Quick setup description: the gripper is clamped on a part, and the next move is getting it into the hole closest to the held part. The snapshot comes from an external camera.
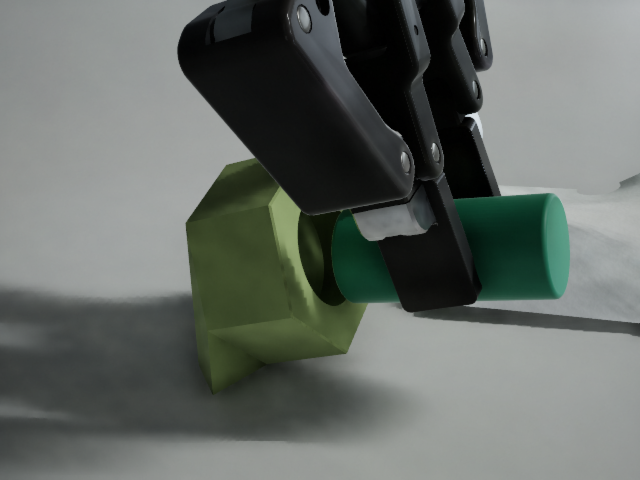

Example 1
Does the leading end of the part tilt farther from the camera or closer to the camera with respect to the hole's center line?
Closer
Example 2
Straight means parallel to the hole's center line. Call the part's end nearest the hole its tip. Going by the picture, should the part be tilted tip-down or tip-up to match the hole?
tip-down
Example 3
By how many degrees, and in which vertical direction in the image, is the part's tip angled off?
7° up
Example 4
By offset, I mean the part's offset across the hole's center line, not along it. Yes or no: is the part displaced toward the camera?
No
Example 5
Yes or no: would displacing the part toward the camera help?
Yes
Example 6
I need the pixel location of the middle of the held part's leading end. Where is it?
(350, 254)
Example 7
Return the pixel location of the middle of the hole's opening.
(327, 249)
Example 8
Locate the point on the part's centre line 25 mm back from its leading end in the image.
(430, 251)
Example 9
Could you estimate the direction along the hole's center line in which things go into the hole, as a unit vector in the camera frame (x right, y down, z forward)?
[-0.86, 0.17, 0.48]
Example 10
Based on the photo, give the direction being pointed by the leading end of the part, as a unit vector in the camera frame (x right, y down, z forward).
[-0.90, 0.05, 0.44]
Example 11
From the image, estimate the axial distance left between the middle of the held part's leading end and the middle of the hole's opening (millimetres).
4.8
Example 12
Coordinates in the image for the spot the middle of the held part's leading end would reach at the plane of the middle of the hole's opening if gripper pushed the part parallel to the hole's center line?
(336, 257)
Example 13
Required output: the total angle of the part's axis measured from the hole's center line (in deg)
7
